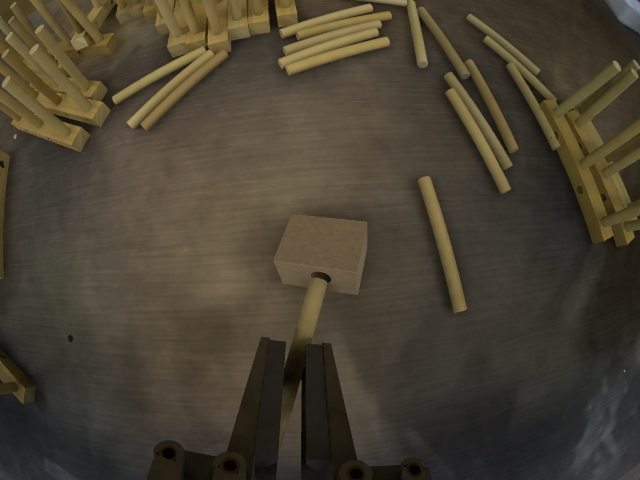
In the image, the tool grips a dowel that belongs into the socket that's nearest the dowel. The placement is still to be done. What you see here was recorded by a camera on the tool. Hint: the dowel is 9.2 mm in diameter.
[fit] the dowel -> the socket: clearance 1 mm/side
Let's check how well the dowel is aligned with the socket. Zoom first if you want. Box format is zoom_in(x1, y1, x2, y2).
zoom_in(270, 250, 370, 350)
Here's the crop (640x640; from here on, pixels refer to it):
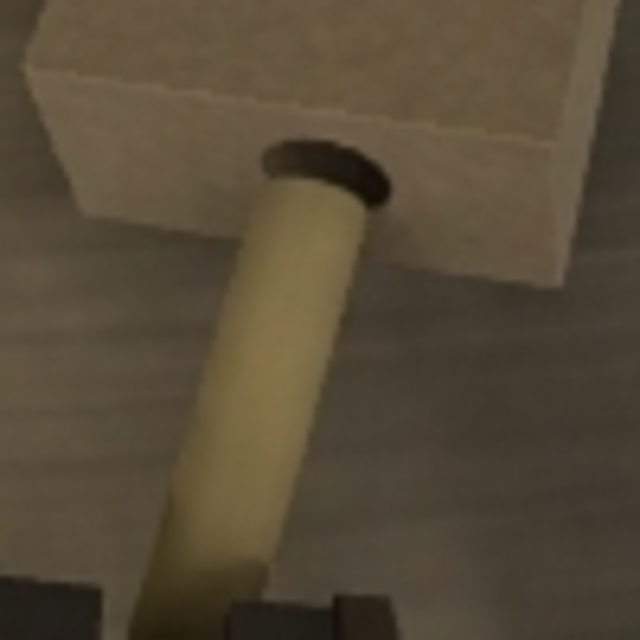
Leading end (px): (315, 197)
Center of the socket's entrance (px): (326, 176)
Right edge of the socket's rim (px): (393, 195)
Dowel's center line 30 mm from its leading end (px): (217, 539)
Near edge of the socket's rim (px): (336, 142)
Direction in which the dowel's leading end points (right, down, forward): [0.25, -0.84, 0.47]
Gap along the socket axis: 0.8 mm
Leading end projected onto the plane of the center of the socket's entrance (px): (317, 189)
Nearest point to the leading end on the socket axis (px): (324, 184)
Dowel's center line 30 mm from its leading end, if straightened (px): (220, 525)

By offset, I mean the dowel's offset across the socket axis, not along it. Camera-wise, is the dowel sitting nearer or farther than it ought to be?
farther

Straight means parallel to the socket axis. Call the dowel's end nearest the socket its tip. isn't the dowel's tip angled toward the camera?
yes

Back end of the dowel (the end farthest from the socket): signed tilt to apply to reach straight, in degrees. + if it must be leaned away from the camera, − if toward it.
-8°
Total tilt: 8°
